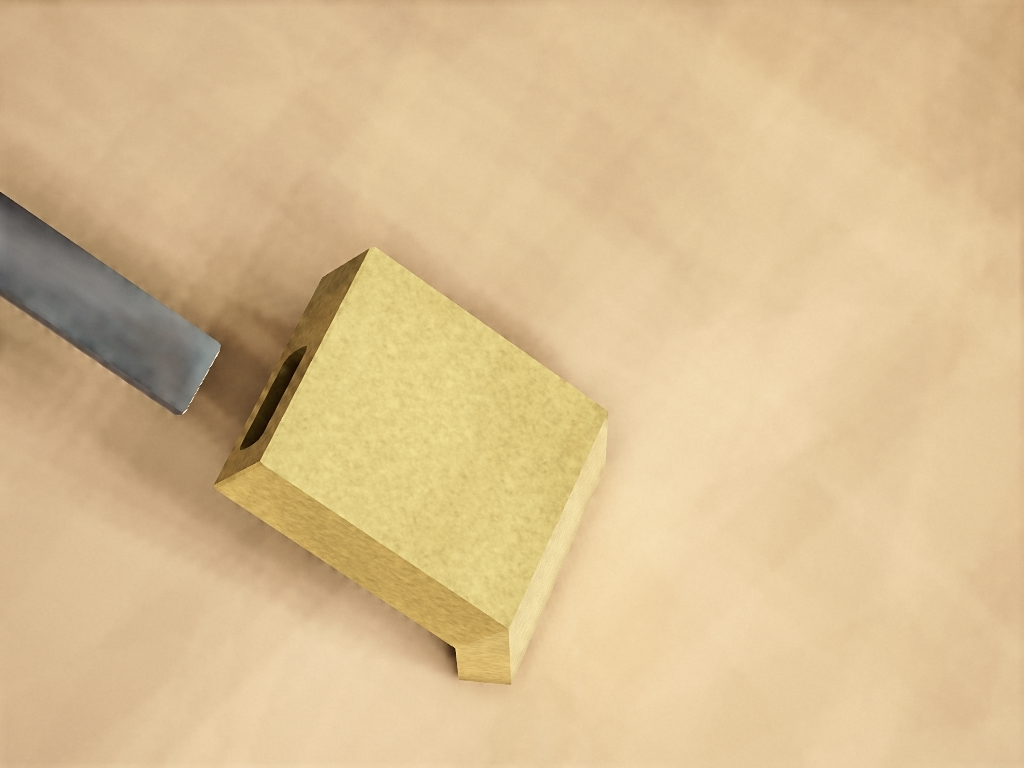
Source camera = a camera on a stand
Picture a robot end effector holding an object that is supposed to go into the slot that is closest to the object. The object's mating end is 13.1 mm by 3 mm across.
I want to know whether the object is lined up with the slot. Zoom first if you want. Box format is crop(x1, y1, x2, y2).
crop(0, 190, 450, 640)
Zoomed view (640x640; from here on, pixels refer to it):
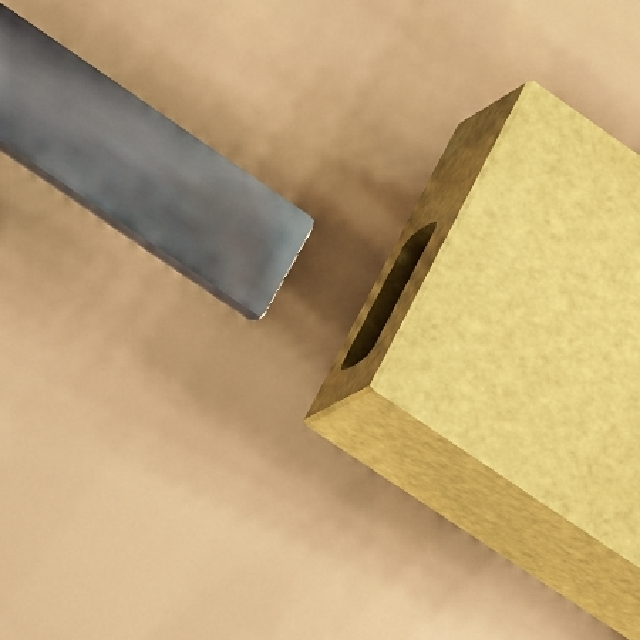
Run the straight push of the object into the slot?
No. Twist the object 3 deg counterclockwise, as seen from its rear end. Move the object 4 mm up in the image and 9 mm closer to the camera. Then push it straight in.
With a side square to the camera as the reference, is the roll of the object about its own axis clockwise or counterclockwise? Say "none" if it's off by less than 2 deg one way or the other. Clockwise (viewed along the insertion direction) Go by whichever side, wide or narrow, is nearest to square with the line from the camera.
Counterclockwise
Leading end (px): (286, 272)
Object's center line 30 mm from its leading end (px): (46, 109)
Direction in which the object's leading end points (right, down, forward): [0.78, 0.55, 0.31]
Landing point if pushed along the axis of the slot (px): (349, 315)
